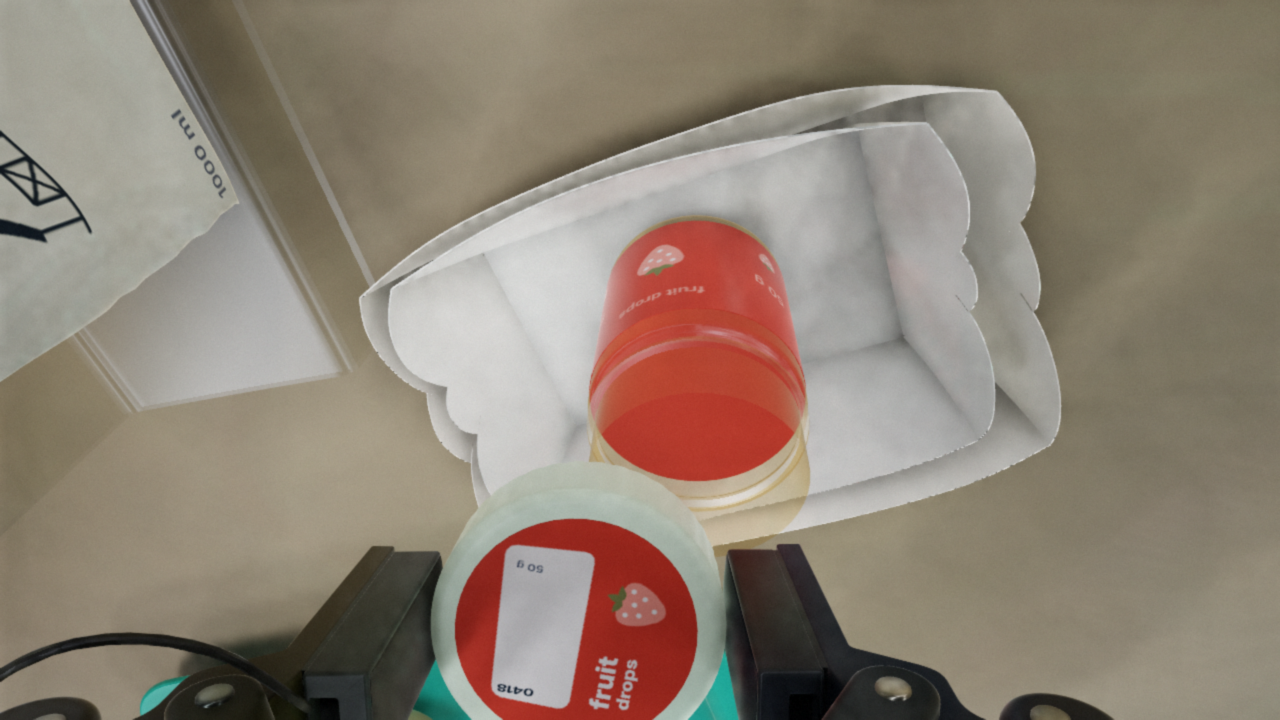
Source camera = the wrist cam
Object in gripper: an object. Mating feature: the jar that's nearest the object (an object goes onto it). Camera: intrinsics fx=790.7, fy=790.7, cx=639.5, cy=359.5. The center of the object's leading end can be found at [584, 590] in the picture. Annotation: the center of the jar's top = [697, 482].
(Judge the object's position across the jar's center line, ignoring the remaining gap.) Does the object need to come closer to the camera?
Yes.
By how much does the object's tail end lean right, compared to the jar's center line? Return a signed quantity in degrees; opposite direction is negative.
+1
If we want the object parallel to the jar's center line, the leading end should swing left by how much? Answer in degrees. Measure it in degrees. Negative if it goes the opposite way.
-1
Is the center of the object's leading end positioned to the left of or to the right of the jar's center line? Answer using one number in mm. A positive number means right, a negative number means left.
-22
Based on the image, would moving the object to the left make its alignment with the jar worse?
Yes
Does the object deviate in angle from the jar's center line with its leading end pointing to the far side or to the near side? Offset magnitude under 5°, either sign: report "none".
Far side
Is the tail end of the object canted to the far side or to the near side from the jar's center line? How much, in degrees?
24° to the near side
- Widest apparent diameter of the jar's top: 223 px
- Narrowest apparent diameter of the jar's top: 165 px
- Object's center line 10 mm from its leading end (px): [580, 613]
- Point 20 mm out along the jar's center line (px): [699, 554]
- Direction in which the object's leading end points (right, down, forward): [0.00, -0.17, 0.98]
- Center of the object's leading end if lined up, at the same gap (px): [699, 546]
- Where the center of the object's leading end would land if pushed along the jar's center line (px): [592, 525]
